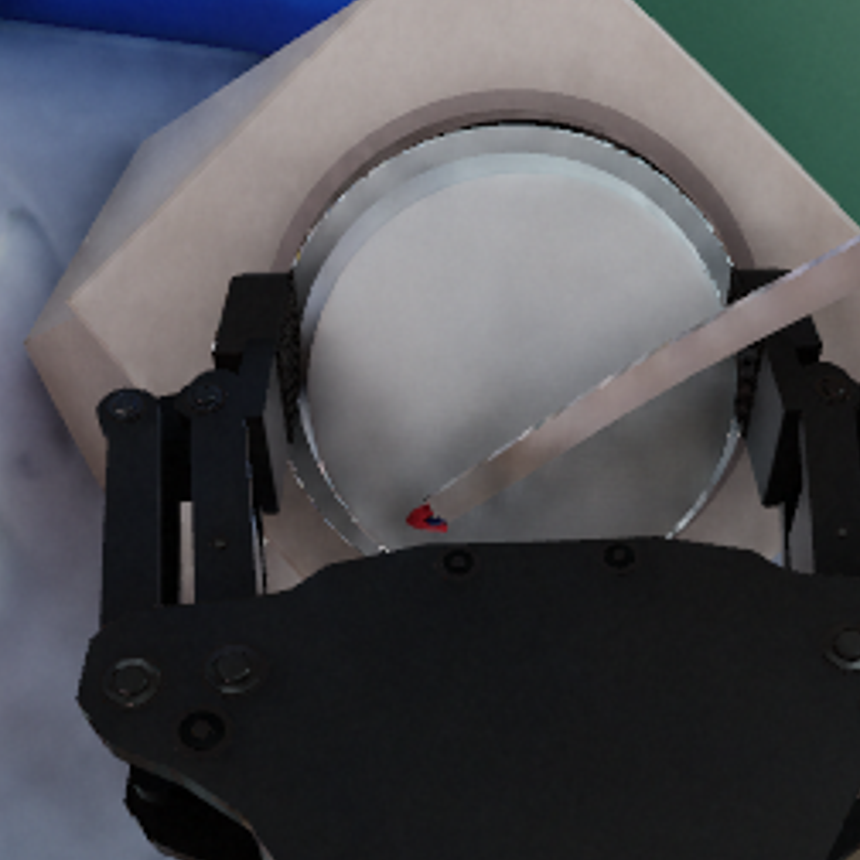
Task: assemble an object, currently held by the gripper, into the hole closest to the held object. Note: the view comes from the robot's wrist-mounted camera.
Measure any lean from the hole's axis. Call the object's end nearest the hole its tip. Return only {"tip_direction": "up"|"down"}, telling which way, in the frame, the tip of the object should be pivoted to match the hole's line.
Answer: {"tip_direction": "down"}
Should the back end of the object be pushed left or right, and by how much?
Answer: Left, 10.8°
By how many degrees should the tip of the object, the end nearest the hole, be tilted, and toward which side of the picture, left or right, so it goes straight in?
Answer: 10.8° to the right
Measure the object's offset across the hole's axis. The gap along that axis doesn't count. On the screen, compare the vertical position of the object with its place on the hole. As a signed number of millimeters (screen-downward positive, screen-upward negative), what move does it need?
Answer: -3.0 mm
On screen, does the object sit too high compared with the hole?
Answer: No
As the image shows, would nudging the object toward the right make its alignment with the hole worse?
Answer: Yes
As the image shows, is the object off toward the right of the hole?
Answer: Yes
